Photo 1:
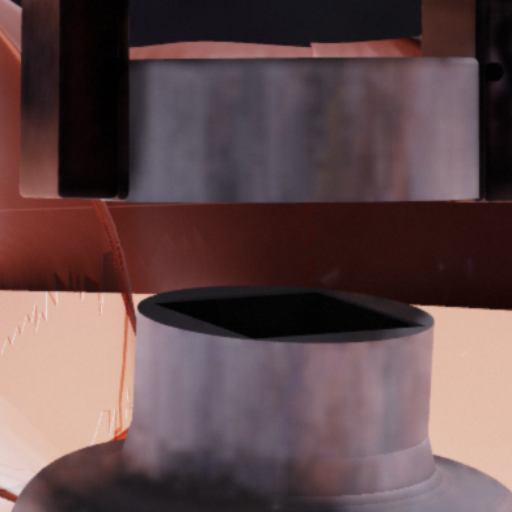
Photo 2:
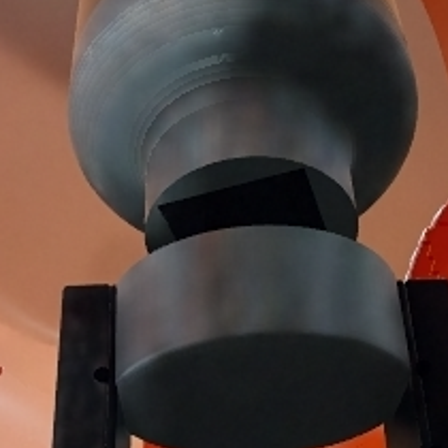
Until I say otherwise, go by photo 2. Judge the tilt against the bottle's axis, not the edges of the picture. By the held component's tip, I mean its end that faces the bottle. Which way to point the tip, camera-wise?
Away from the camera.

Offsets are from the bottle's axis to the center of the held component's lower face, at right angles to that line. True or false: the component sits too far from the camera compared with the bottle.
True
